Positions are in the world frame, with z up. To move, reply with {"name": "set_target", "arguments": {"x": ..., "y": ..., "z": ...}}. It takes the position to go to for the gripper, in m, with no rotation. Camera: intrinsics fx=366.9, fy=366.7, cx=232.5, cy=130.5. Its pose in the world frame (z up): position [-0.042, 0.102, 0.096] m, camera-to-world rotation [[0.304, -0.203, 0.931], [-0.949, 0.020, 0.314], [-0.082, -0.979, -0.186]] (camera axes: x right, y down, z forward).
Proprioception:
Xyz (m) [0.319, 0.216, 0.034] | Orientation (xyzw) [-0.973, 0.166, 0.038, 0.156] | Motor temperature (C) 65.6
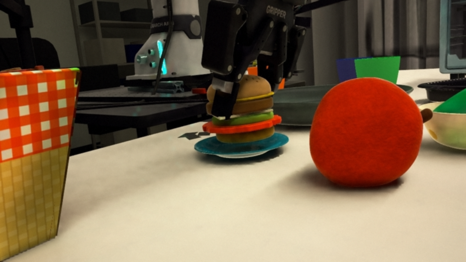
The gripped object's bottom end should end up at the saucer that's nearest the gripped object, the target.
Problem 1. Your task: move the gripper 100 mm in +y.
{"name": "set_target", "arguments": {"x": 0.319, "y": 0.316, "z": 0.034}}
